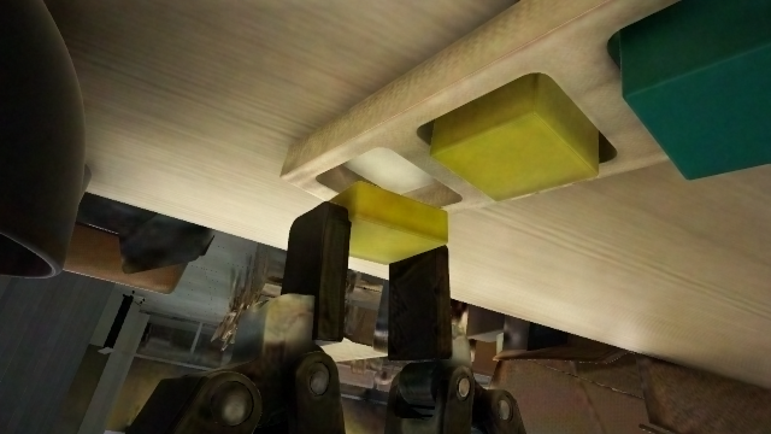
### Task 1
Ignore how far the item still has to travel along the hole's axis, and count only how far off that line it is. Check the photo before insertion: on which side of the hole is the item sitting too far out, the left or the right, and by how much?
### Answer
The left, 2 mm
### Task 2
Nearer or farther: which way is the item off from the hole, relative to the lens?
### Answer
Nearer
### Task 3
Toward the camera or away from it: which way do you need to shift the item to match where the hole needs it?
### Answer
Away
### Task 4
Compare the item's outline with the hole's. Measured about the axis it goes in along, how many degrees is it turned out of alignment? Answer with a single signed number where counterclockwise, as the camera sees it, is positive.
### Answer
+6 degrees
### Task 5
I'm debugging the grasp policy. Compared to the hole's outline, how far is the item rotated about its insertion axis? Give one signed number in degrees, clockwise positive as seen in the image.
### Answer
-6°
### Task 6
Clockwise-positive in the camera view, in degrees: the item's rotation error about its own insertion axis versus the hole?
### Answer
-6°
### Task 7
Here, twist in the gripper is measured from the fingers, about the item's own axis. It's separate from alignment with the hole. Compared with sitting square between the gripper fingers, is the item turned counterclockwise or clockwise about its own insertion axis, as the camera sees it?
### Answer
Counterclockwise
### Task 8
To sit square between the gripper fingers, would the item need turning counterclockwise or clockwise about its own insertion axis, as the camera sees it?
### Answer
Clockwise
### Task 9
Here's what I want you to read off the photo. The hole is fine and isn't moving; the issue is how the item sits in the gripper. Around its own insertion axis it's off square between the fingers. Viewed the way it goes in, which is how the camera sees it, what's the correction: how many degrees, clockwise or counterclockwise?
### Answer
5 degrees clockwise
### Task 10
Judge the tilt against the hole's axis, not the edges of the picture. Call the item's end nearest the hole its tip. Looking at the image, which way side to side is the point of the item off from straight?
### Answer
Left
